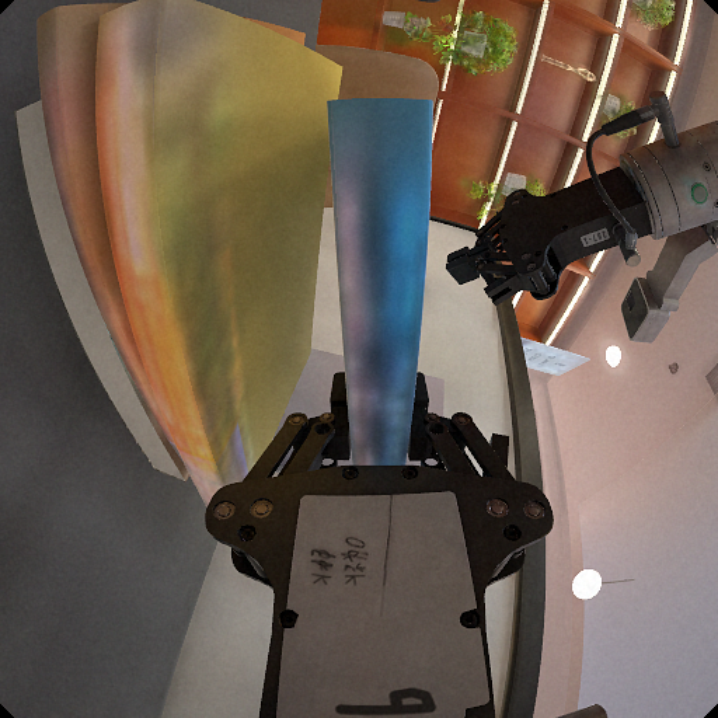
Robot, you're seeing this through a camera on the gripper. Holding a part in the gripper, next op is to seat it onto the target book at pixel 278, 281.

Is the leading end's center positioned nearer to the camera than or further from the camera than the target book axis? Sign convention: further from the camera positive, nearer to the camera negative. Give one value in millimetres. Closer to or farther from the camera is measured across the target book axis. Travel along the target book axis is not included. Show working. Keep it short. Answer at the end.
Leading end at (359, 338), target book at (278, 281)
Gap along the axis ≈ 40.8 mm
Pushed straight on, it lands at (288, 322)
Its miss has a component of 18.5 px further from the camera
Scale that way ≈ 0.55 px/mm
Offset = 18.5 / 0.55 = 33.6 mm
Answer: +33.6
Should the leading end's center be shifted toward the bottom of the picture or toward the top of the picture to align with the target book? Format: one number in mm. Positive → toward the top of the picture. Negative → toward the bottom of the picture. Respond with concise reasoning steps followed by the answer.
Leading end at (359, 338), target book at (278, 281)
Gap along the axis ≈ 40.8 mm
Pushed straight on, it lands at (288, 322)
Its miss has a component of 37.5 px toward the bottom of the picture
Scale that way ≈ 1.95 px/mm
Offset = 37.5 / 1.95 = 19.2 mm
Answer: +19.2
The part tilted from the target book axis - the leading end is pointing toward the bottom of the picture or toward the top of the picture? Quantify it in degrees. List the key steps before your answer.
Leading end at (359, 338)
20 mm back along its center line: (396, 337)
If it were straight, that would be at (395, 346)
The difference has a component of 8.4 px toward the top of the picture
At about 1.83 px/mm, that's 8.4 / 1.83 = 4.6 mm
Its tail end leans asin(4.6 / 20) = 13° that way, so its leading end points toward the bottom of the picture
Answer: down, 13°
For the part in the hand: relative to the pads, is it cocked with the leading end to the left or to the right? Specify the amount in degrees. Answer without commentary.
left, 90°
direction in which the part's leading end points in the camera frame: [-1.00, 0.00, 0.05]
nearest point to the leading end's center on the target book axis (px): (364, 299)
